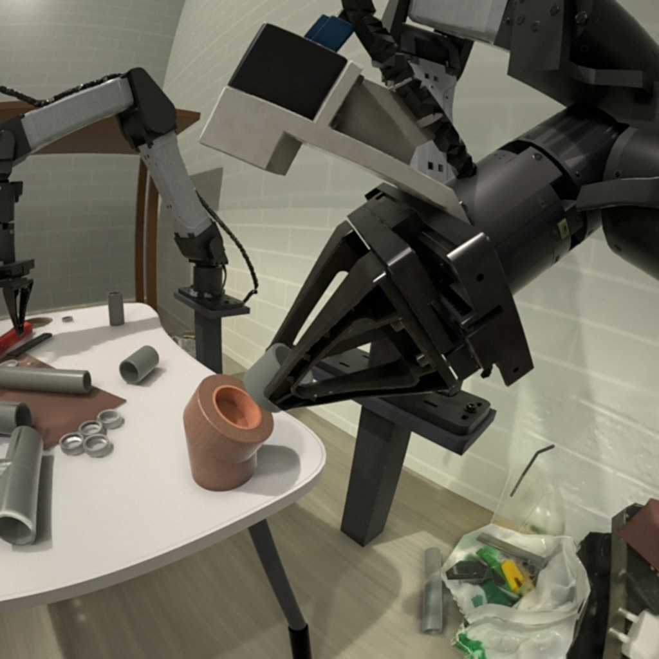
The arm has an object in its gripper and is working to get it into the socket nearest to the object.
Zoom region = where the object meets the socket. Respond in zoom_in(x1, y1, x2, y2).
zoom_in(160, 340, 330, 510)
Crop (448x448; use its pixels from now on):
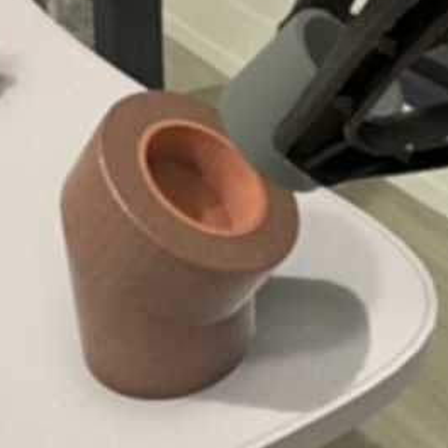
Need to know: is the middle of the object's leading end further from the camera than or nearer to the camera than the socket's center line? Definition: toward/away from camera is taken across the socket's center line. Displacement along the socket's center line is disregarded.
Nearer
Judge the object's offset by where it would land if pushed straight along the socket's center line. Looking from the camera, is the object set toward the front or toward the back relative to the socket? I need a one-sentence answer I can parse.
It is set toward the front.
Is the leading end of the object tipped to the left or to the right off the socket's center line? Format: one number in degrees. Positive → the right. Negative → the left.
-6.8
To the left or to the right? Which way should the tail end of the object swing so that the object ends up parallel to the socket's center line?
Left
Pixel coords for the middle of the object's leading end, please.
(274, 135)
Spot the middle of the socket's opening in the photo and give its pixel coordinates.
(203, 175)
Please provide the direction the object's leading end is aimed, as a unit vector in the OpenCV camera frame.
[-0.70, 0.65, 0.30]
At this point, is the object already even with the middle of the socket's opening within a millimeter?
No
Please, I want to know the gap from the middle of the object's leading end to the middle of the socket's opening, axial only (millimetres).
32.3
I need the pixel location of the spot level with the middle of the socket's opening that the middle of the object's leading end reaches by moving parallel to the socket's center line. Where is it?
(194, 233)
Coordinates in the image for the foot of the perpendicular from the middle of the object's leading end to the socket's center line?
(279, 79)
